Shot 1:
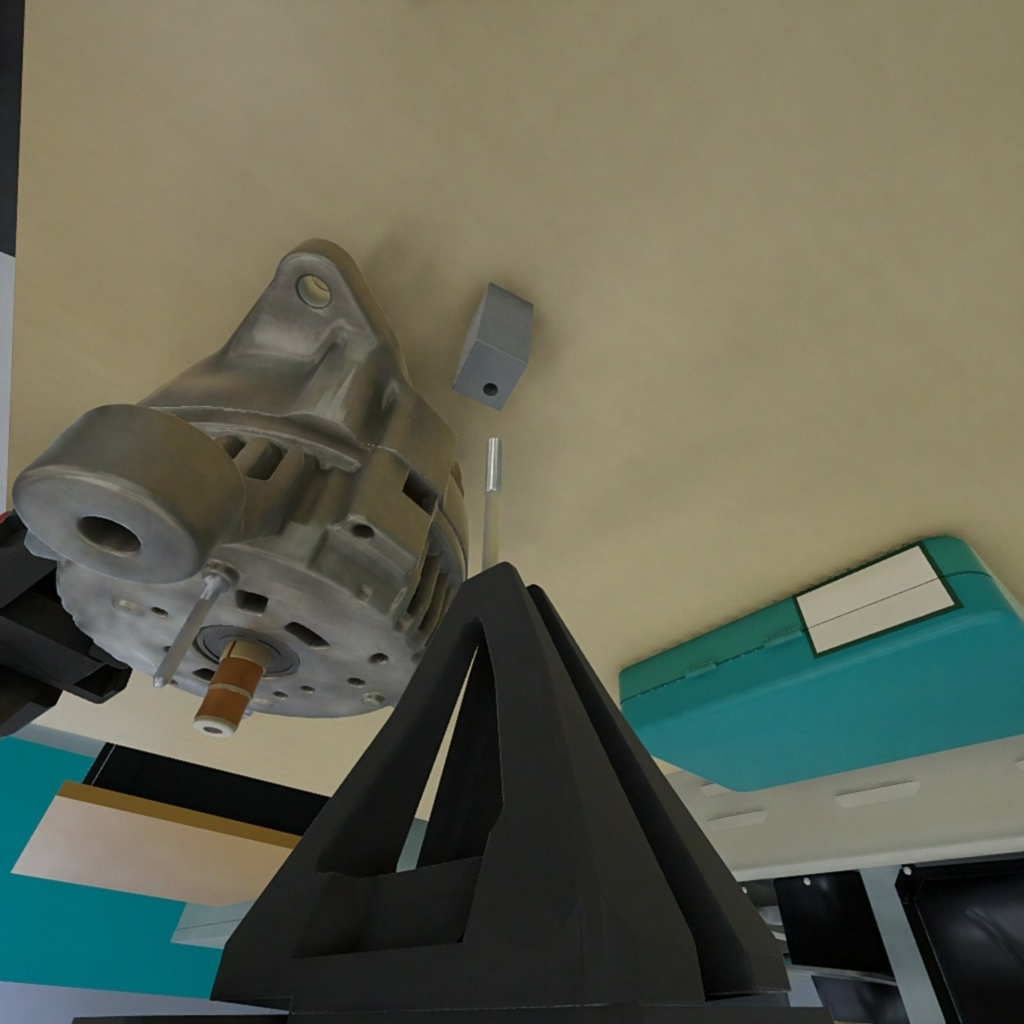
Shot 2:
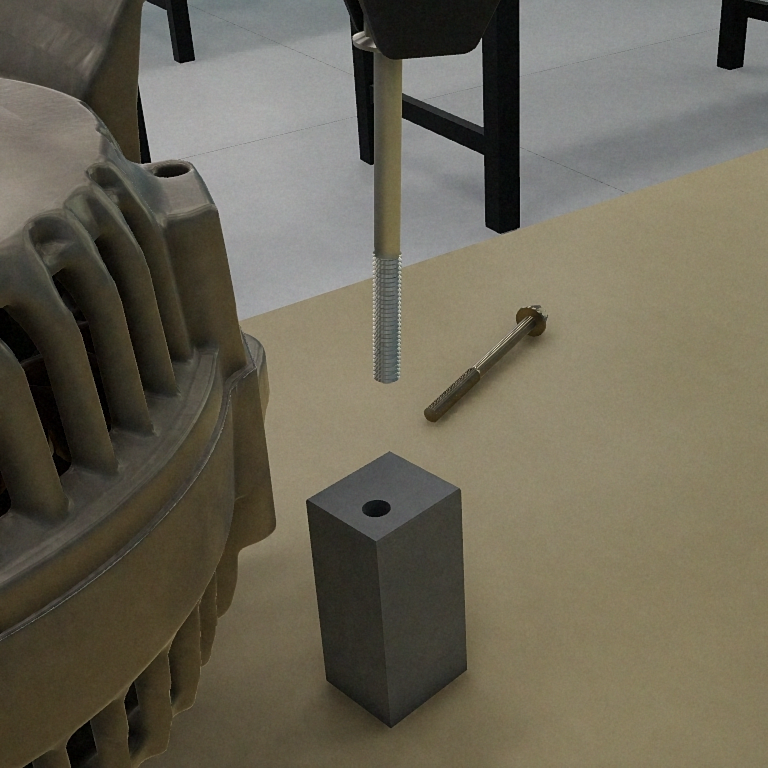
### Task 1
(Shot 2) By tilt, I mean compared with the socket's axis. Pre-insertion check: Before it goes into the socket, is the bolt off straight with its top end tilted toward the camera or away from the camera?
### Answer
Its top end is tilted 2° toward the camera.
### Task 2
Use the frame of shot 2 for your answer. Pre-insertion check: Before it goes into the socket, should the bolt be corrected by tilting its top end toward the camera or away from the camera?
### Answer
Its top end should be tilted 2° away from the camera.
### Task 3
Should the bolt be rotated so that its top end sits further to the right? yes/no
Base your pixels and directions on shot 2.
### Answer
no
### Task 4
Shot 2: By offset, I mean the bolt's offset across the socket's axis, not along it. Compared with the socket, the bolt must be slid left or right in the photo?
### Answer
Left
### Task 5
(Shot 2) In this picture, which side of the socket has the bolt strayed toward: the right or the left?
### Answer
It has strayed toward the right.
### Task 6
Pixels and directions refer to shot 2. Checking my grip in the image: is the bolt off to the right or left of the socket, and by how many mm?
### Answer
Right, 4 mm
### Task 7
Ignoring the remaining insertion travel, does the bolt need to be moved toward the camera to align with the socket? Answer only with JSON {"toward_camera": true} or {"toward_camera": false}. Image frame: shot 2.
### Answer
{"toward_camera": false}
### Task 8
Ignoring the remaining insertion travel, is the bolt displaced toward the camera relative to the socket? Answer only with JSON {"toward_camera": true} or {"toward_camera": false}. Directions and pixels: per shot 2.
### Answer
{"toward_camera": true}
